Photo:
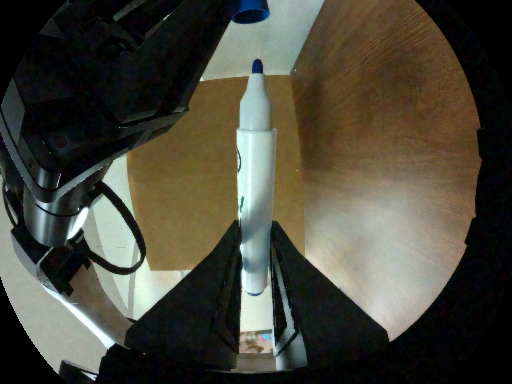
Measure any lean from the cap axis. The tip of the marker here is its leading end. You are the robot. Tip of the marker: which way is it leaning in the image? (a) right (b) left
a
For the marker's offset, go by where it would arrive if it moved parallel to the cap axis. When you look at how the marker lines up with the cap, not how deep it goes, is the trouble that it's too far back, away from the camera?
No
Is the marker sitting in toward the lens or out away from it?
in
